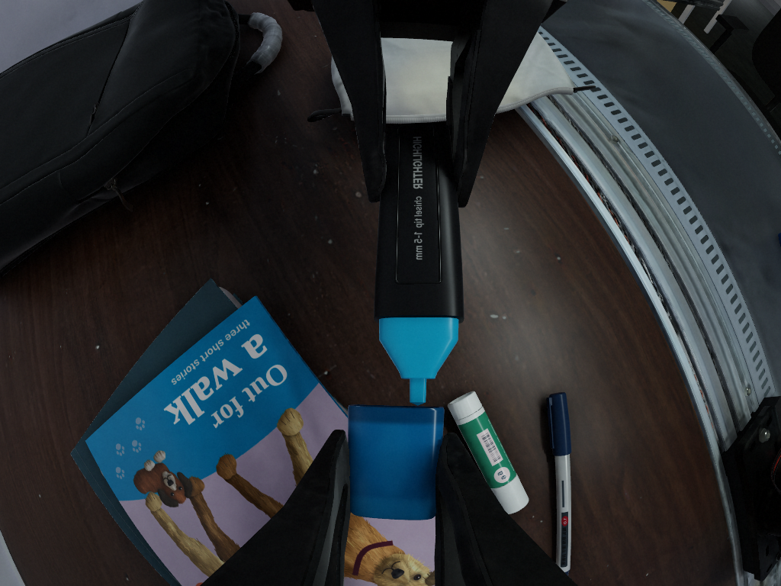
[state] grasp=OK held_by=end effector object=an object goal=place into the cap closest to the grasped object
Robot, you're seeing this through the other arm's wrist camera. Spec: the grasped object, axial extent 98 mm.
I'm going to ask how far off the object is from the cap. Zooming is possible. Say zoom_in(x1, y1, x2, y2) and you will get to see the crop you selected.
zoom_in(270, 280, 500, 510)
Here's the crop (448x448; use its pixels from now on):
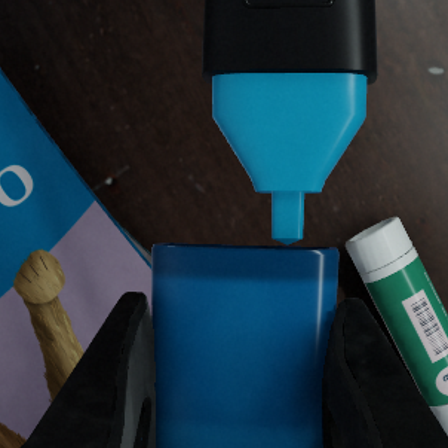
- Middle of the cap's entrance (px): [246, 247]
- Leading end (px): [287, 245]
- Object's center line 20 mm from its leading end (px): [289, 113]
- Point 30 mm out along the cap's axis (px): [250, 48]
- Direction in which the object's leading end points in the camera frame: [-0.03, 0.96, -0.28]

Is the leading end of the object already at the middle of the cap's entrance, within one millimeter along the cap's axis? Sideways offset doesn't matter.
Yes
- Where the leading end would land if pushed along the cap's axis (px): [287, 247]

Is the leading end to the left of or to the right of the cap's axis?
Right

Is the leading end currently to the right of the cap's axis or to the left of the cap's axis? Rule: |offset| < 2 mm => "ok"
Right

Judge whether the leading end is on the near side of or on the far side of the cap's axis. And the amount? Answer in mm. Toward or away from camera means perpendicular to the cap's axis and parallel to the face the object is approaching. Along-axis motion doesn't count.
Can't tell exactly from this view: somewhere between 9.0 mm to the near side and 10.0 mm to the far side. I'd look again from closer, or from another side.
